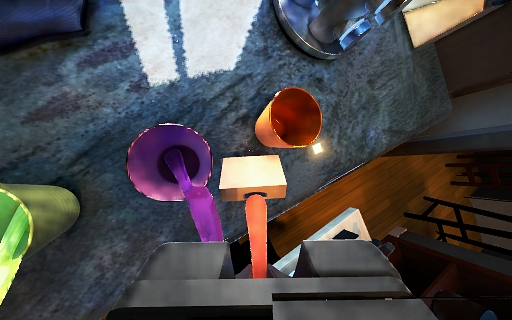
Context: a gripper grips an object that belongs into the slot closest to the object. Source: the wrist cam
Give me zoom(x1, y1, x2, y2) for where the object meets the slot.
zoom(180, 170, 300, 290)
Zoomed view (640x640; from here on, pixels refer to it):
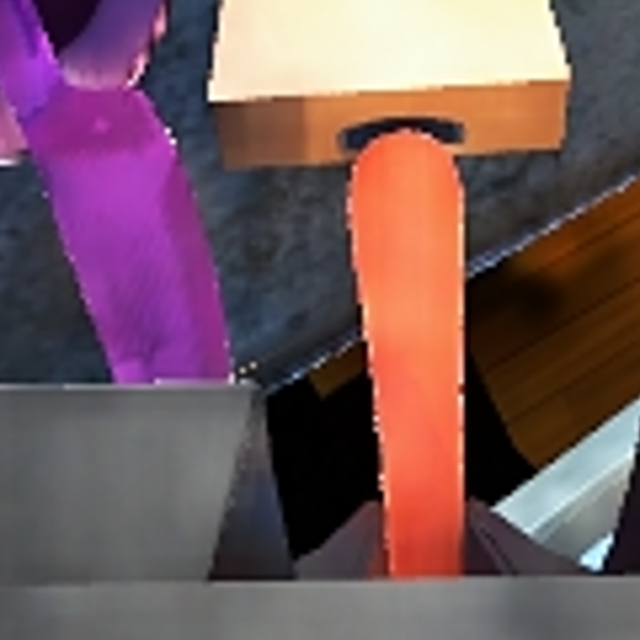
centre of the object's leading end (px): [403, 136]
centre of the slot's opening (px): [402, 132]
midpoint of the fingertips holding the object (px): [420, 526]
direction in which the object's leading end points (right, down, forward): [-0.06, -0.69, 0.72]
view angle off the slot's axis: 48°
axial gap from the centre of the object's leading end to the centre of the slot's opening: 1.3 mm
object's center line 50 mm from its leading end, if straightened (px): [421, 362]
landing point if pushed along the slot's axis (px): [403, 132]
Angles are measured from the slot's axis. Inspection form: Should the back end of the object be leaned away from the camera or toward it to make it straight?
The back end should be leaned 8° toward the camera.
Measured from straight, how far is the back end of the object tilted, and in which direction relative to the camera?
8°, away from the camera
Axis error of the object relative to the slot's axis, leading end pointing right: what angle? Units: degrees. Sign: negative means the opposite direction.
0
